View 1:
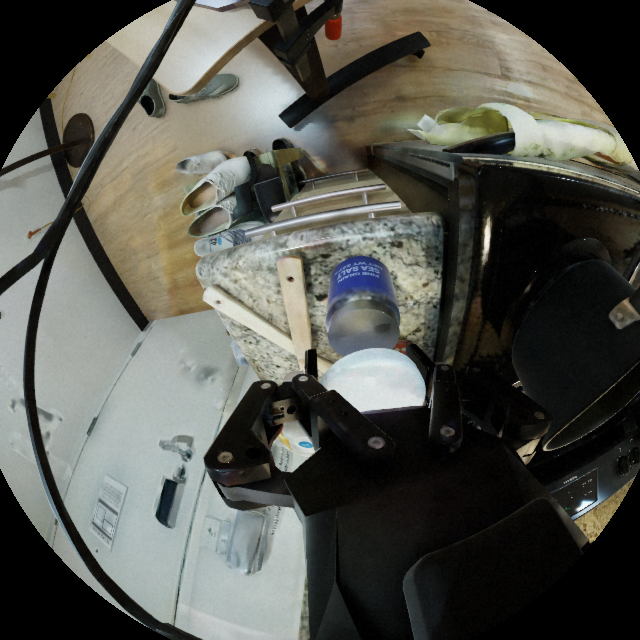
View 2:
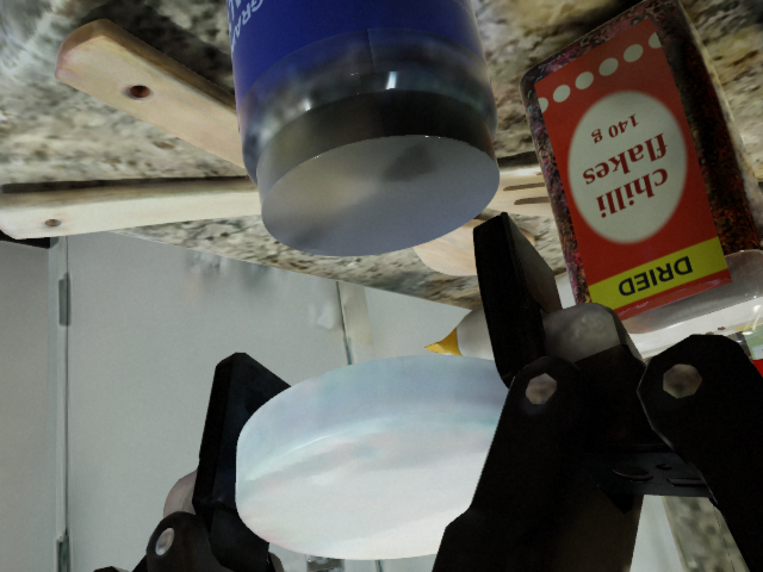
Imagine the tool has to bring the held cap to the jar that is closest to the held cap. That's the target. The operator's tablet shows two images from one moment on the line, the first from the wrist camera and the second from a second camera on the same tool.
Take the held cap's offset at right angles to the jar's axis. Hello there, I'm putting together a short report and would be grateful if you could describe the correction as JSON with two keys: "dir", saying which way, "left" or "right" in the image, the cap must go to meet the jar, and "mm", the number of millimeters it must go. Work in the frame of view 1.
{"dir": "left", "mm": 1.6}
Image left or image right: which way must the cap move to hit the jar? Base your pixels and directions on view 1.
Image left
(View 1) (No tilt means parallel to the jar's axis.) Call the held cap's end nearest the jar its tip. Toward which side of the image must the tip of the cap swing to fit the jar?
Right
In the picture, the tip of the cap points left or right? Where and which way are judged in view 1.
left
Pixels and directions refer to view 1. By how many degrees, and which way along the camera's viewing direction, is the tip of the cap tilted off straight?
16.8° away from the camera
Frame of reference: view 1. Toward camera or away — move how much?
9.5 mm away from the camera.
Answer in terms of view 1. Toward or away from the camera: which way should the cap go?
Away from the camera
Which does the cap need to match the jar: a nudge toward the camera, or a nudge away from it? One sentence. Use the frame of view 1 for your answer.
It needs a nudge away from the camera.
